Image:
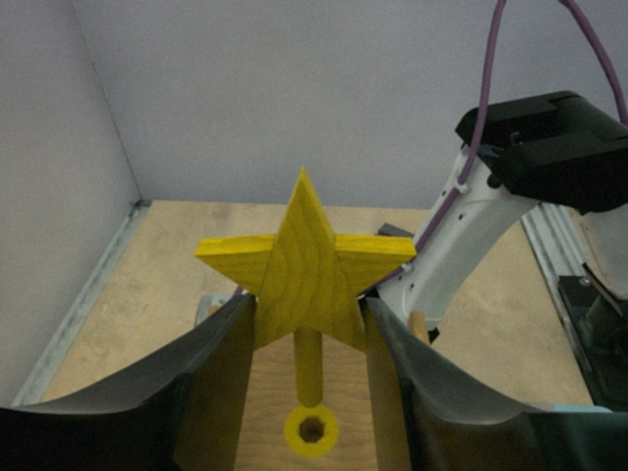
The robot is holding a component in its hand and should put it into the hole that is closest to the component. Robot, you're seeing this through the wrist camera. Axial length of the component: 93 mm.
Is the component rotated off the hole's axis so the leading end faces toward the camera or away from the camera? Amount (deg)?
toward, 15°

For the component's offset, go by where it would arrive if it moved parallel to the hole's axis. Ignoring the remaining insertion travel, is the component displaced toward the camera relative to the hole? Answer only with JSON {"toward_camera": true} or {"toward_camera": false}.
{"toward_camera": true}

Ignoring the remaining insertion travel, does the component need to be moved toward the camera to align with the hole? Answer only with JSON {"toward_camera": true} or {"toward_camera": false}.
{"toward_camera": false}
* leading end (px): (310, 400)
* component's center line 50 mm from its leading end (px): (306, 293)
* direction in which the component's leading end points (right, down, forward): [0.02, 0.89, 0.47]
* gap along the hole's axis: 31.9 mm
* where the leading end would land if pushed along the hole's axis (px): (312, 435)
